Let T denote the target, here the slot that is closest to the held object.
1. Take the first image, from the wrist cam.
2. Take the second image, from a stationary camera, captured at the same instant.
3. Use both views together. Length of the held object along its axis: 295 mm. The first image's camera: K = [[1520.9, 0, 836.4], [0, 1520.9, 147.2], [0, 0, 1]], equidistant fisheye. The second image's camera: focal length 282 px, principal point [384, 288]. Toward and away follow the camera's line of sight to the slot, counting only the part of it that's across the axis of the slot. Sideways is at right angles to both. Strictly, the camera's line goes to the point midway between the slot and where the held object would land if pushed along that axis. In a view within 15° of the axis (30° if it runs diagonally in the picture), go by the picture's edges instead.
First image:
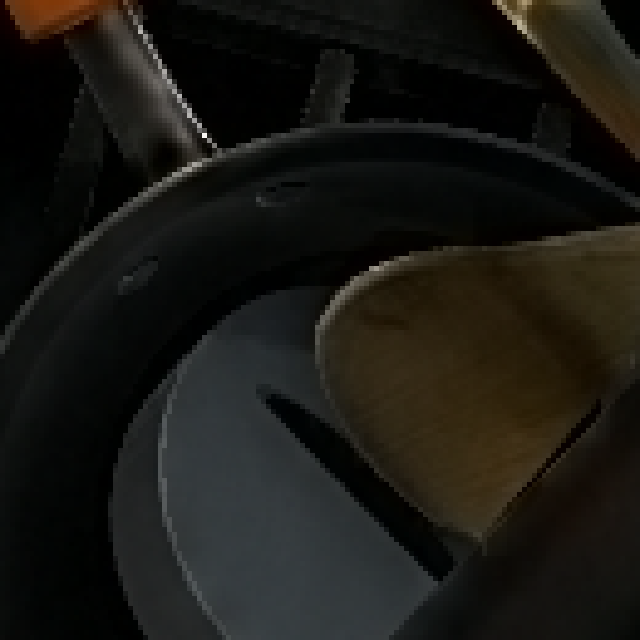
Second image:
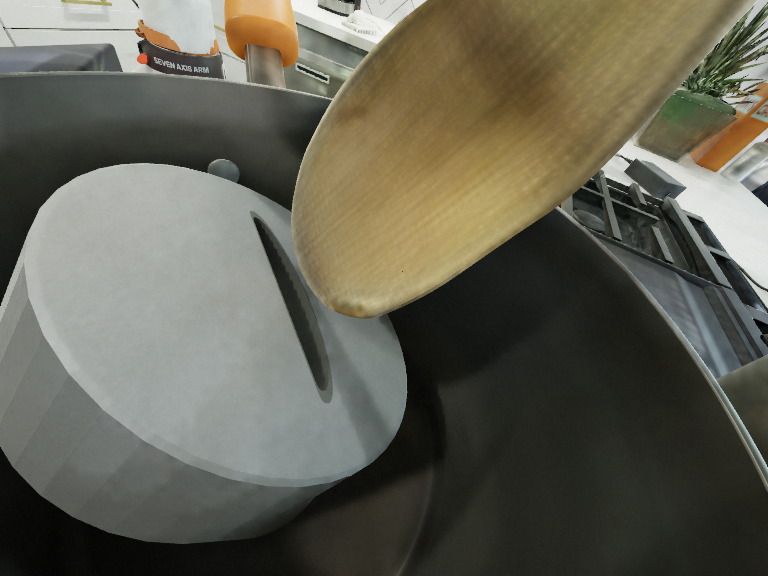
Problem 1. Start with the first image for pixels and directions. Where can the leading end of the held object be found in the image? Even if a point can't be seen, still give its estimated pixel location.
[371, 452]

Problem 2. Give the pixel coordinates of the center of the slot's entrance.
[379, 497]

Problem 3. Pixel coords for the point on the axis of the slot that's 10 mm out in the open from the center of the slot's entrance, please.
[403, 480]

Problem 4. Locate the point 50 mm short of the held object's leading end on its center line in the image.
[526, 388]

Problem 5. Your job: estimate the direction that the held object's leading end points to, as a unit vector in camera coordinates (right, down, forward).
[-0.75, 0.36, 0.55]

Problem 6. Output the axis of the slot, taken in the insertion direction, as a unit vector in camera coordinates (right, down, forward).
[-0.68, 0.48, 0.55]

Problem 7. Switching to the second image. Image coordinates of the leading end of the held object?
[302, 260]

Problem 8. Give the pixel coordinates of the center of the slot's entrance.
[293, 290]

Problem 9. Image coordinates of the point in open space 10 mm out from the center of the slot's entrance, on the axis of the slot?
[315, 267]

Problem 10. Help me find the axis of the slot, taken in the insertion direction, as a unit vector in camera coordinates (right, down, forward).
[-0.70, 0.62, 0.35]

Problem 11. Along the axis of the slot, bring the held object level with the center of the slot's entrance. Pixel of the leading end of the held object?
[291, 272]

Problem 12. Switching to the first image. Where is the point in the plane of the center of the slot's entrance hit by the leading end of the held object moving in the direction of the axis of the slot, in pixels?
[359, 461]

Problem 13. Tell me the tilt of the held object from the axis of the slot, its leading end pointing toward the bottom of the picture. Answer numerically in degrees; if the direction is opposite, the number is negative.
-8

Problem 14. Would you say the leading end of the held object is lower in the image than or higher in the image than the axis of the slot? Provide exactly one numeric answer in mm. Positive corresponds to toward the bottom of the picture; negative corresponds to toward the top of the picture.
-8.0

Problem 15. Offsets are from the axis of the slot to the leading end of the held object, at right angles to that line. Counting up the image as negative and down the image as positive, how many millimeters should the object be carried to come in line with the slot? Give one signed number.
+8.0 mm
